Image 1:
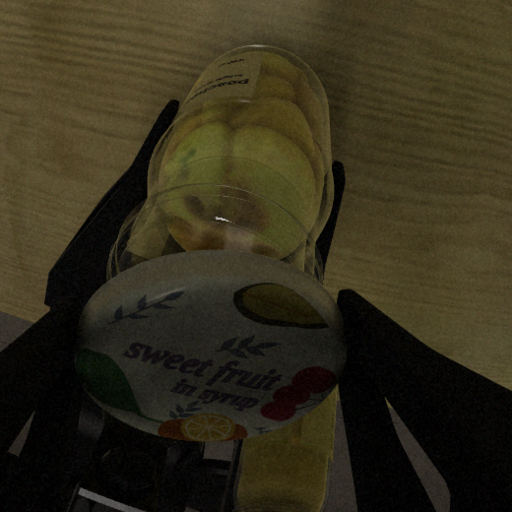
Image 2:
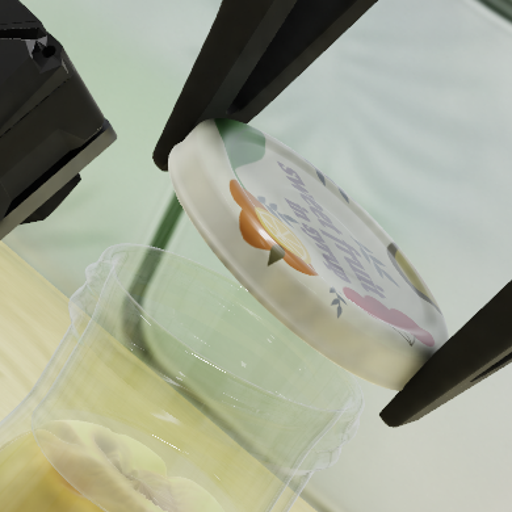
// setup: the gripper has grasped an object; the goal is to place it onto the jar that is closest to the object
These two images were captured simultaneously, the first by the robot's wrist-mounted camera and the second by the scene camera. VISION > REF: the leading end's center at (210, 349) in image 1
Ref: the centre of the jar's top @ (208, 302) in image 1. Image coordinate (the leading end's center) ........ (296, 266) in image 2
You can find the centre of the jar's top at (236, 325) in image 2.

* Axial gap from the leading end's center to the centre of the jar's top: 15.0 mm

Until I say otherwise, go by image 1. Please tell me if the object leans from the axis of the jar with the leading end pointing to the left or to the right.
Left

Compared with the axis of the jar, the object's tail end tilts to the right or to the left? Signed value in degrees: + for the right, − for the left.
11.5
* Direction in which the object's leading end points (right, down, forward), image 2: [-0.65, 0.68, 0.33]
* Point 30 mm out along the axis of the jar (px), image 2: (323, 183)

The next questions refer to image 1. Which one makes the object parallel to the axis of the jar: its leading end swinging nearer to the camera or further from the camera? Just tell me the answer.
Nearer

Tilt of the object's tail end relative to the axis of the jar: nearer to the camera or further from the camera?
Nearer
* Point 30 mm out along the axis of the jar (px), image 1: (178, 401)
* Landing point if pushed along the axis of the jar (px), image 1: (222, 303)
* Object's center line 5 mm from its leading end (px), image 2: (315, 246)

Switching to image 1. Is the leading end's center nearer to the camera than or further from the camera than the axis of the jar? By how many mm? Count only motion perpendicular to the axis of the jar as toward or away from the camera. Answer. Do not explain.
1.0 mm nearer
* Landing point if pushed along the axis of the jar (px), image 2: (253, 336)
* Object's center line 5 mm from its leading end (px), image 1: (210, 366)

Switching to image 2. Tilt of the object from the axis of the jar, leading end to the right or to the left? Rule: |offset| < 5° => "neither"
Left
